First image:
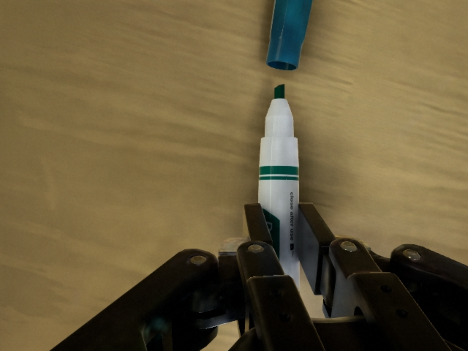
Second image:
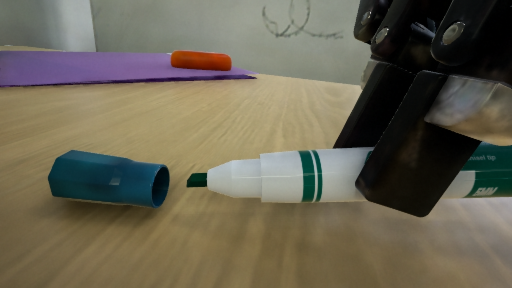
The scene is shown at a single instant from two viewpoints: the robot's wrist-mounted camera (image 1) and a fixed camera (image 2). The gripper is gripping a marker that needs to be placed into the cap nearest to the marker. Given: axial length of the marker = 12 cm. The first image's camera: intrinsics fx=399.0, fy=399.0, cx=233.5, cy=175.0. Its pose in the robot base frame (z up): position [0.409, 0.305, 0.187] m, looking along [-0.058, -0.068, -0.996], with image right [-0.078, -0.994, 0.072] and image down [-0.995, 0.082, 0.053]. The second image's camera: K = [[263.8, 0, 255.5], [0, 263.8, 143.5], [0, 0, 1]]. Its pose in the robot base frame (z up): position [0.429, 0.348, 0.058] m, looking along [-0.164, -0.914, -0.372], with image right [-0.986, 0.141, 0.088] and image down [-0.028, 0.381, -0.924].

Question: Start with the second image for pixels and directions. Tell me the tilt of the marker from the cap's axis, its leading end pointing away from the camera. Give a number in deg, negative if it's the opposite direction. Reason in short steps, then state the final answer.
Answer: If it were straight, the marker would be seen about 72° from end-on
It's seen about 77° from end-on
Its rear end leans 77 - 72 = 5° away from the camera, so its leading end points toward the camera
=> -5
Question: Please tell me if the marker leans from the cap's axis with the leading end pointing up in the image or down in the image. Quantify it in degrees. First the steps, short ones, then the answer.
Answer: Leading end at [185, 181]
50 mm back along its center line: [336, 176]
If it were straight, that would be at [340, 200]
The difference has a component of 24.7 px up in the image
At about 3.11 px/mm, that's 24.7 / 3.11 = 7.9 mm
Its rear end leans asin(7.9 / 50) = 9° that way, so its leading end points down in the image
=> down, 9 deg
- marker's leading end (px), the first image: [280, 83]
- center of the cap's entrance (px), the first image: [281, 65]
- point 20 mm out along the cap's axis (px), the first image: [274, 110]
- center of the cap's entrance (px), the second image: [161, 186]
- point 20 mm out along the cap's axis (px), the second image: [219, 193]
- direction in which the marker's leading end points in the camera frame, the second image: [-1.00, 0.03, -0.03]
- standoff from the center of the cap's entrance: 8.4 mm
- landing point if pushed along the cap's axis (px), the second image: [161, 178]
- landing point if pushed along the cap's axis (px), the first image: [283, 64]
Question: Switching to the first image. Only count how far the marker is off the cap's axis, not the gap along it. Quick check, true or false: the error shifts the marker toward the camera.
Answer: True
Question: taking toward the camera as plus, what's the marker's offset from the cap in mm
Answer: +2.6 mm
